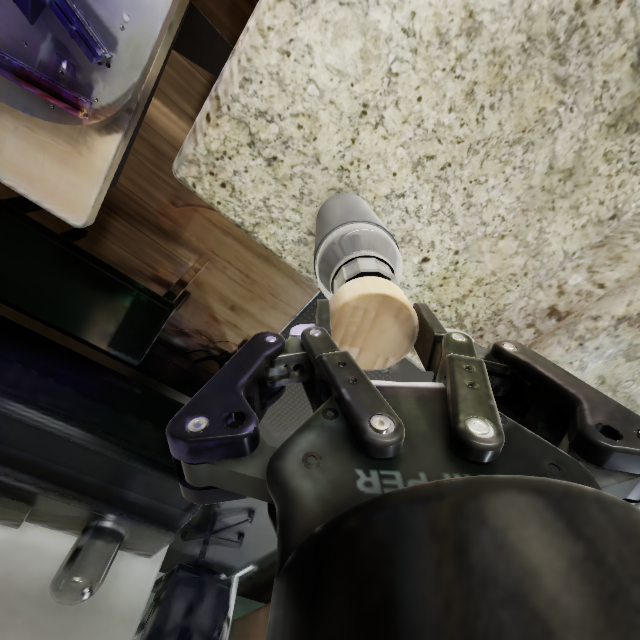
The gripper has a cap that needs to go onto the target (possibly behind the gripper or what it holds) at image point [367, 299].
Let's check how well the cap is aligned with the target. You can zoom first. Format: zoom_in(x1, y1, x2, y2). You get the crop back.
zoom_in(310, 230, 460, 380)
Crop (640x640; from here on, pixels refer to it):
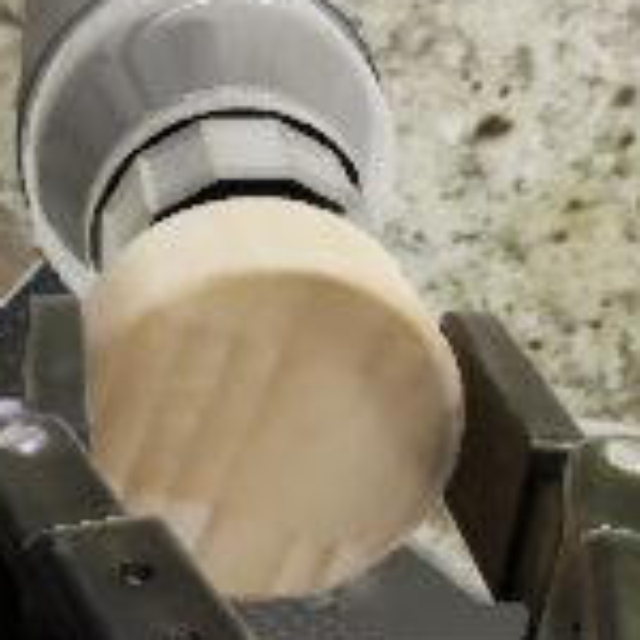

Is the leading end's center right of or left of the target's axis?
left

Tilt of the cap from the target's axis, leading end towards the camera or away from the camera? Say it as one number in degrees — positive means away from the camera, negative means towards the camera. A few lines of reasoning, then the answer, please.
If it were straight, the cap would be seen about 31° from end-on
It's seen about 27° from end-on
Its back end leans 31 - 27 = 4° towards the camera, so its leading end points away from the camera
Answer: 4

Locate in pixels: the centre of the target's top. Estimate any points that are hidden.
(246, 297)

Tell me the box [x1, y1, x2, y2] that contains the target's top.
[105, 165, 390, 418]

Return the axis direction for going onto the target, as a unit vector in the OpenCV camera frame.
[0.00, -0.51, 0.86]

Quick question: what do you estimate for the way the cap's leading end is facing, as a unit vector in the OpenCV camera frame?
[0.01, -0.45, 0.89]

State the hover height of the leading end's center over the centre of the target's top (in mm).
15.1 mm

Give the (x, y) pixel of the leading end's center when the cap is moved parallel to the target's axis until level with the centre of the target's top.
(229, 314)

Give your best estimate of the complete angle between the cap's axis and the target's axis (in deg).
4 degrees
